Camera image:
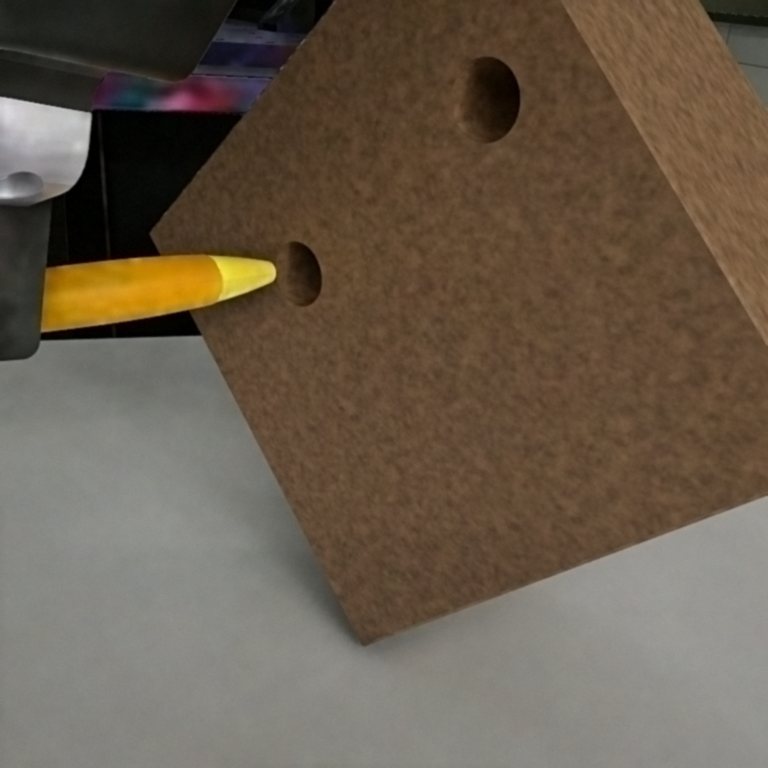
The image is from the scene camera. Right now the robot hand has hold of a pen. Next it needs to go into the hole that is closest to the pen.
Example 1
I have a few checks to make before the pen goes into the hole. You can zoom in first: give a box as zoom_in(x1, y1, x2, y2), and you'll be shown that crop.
zoom_in(120, 120, 370, 370)
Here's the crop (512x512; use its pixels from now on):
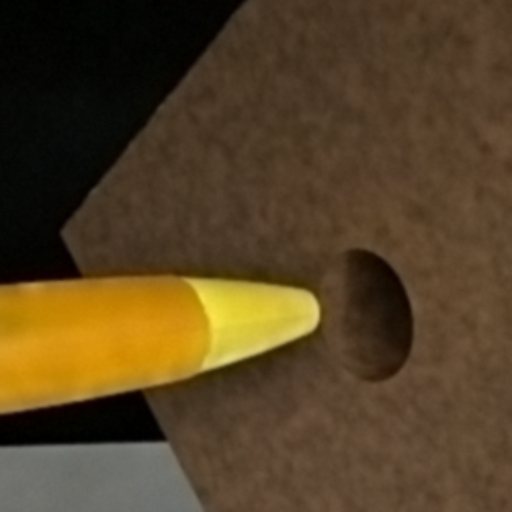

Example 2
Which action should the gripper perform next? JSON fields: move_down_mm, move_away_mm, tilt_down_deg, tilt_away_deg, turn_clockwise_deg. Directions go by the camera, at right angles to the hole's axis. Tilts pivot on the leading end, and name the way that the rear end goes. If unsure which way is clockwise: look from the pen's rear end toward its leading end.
{"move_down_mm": 1.7, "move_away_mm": -4.9, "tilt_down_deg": 4, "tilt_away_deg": 0, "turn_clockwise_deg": 0}
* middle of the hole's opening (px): (364, 316)
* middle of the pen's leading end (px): (306, 311)
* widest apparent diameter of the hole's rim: 136 px
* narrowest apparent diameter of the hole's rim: 91 px
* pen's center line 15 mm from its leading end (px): (182, 326)
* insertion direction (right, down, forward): [0.65, -0.25, 0.72]
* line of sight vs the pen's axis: 49°
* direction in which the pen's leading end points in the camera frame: [0.66, -0.18, 0.73]
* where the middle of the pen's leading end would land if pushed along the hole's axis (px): (327, 306)
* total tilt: 4°
